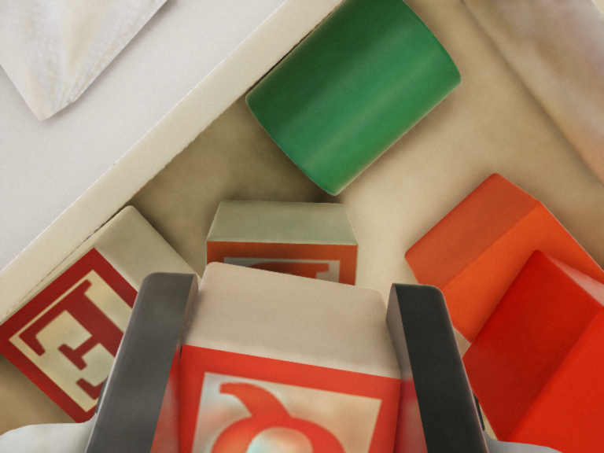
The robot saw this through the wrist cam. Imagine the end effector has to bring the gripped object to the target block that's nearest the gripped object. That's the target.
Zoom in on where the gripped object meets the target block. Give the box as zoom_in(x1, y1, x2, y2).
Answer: zoom_in(80, 93, 440, 453)
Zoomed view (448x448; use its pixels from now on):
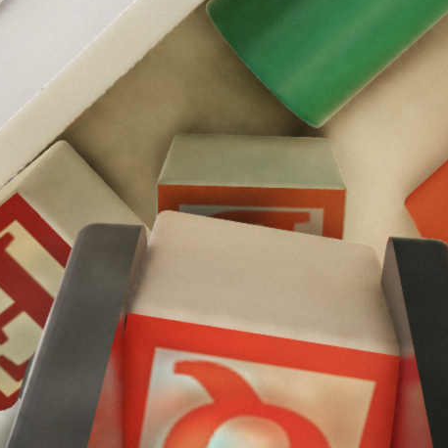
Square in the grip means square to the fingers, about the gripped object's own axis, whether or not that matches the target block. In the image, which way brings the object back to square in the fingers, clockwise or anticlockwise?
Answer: anticlockwise
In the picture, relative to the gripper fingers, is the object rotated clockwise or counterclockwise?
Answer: It's rotated clockwise.
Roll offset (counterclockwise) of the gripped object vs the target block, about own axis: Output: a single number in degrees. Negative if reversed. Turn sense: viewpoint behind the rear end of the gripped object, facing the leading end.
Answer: -9
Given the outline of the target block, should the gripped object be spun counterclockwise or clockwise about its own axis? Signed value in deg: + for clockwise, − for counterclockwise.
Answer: -9
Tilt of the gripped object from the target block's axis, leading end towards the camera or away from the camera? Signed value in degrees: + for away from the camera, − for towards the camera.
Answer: 0
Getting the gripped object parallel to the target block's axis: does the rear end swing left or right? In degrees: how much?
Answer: 0°
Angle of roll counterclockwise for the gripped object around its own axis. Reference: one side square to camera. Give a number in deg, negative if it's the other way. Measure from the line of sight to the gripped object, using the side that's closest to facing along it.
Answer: -9
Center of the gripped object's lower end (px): (249, 324)
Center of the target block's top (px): (249, 272)
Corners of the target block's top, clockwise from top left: (154, 180), (349, 186), (337, 357), (155, 353)
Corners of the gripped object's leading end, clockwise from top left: (158, 205), (377, 242), (331, 431), (127, 401)
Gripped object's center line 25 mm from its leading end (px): (247, 432)
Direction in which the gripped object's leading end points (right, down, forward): [-0.02, -0.29, 0.96]
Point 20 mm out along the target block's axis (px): (248, 334)
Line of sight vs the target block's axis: 25°
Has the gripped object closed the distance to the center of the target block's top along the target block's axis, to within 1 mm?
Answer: No
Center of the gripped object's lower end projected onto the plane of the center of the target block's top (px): (249, 274)
